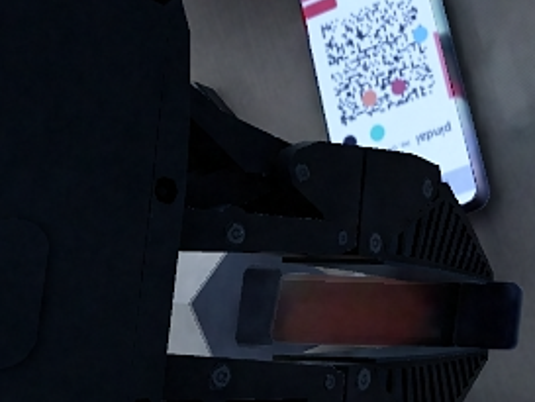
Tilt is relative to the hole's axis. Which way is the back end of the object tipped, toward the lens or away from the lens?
Away from the lens

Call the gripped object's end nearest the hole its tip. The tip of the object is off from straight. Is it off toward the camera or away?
toward

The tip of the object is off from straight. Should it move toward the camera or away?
away

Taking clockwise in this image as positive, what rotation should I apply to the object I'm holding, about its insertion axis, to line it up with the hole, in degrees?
-7.2°

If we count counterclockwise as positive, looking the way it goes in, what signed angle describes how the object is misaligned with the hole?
-7.2°

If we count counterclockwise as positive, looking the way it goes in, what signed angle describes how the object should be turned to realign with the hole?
7.2°
